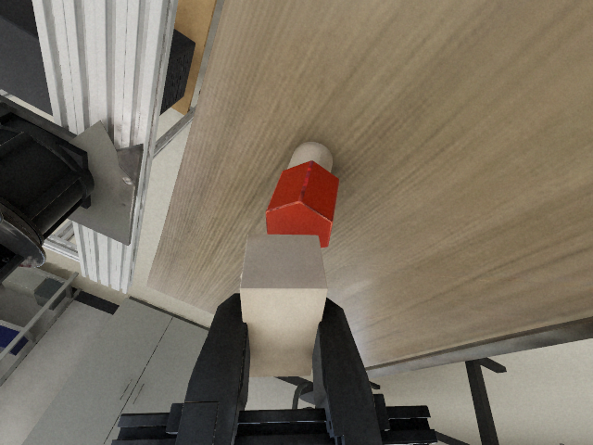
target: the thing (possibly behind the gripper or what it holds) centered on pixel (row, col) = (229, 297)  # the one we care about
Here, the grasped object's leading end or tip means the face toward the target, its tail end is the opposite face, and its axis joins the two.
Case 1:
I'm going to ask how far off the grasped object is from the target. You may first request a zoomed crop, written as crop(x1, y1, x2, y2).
crop(220, 150, 440, 370)
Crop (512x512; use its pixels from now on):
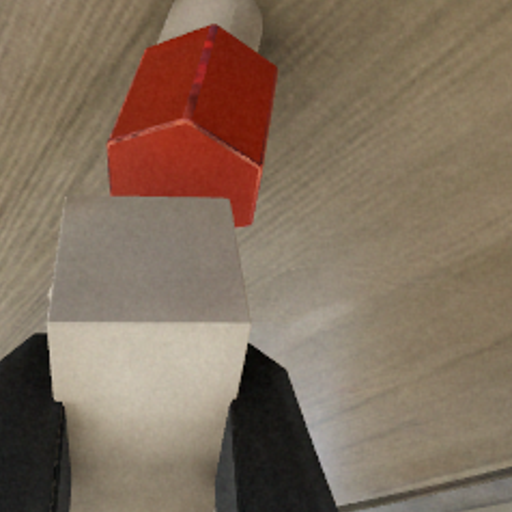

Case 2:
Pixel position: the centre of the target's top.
(181, 184)

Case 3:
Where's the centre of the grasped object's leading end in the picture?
(143, 313)

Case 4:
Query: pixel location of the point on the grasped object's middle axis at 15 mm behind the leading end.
(143, 374)

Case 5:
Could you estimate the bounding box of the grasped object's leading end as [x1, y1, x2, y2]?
[65, 193, 230, 402]

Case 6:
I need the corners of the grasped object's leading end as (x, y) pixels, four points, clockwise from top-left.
(65, 193), (230, 196), (200, 401), (76, 402)

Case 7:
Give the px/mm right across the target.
3.9

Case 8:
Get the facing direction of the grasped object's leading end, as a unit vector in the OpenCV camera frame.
[-0.05, -0.59, 0.80]

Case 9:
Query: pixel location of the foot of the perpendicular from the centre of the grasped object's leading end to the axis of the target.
(143, 319)

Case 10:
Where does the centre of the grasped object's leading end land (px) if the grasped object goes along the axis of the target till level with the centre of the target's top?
(180, 178)

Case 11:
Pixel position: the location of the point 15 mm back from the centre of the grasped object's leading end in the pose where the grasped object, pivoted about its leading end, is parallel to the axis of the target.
(124, 380)

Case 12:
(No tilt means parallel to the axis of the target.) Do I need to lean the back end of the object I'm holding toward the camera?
No.

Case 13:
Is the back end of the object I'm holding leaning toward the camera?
Yes.

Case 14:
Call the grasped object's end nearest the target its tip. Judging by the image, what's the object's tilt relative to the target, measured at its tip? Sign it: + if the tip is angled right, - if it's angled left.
-12°

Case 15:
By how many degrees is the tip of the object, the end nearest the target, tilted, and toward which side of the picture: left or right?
12° to the left
